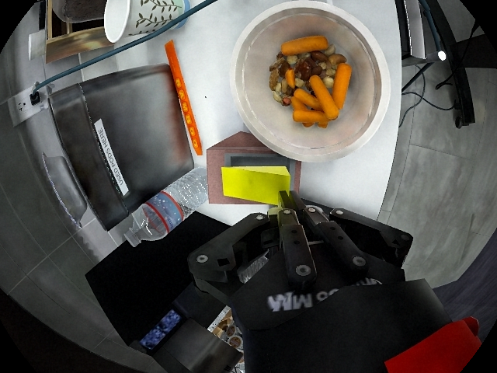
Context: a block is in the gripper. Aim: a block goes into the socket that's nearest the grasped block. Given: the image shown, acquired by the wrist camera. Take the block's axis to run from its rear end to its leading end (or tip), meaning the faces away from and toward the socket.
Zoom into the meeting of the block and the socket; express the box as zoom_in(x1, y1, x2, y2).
zoom_in(180, 110, 330, 260)
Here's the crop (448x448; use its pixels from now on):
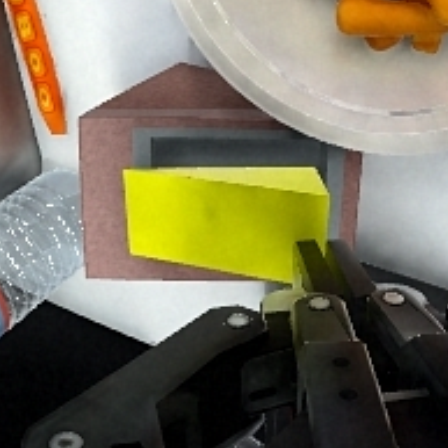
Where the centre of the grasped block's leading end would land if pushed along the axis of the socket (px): (217, 187)
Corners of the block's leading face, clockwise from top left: (123, 168), (315, 166), (309, 251), (129, 253)
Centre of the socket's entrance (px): (239, 185)
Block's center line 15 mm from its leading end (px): (221, 229)
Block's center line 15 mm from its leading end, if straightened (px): (221, 225)
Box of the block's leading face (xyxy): [123, 166, 315, 253]
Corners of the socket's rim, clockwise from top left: (150, 137), (329, 140), (322, 231), (151, 229)

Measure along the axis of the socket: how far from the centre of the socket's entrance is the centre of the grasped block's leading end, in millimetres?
Hard to tell from nearly end-on: about 19 to 42 mm. A look from the side would help.

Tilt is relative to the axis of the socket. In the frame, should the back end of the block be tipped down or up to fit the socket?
up

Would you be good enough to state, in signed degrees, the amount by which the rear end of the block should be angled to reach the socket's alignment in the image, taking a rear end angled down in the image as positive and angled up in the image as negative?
-5.2°
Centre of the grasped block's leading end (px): (219, 211)
